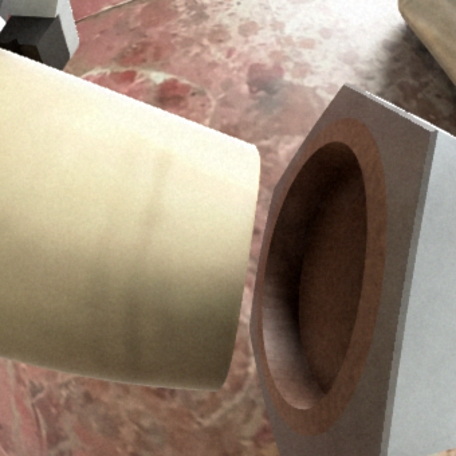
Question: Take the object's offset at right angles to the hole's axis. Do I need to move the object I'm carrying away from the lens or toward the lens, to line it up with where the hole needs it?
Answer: I need to move it toward the lens.
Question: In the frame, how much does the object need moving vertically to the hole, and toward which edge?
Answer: 2.1 mm, toward the top edge
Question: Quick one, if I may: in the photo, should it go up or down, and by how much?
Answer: Up, 2.1 mm
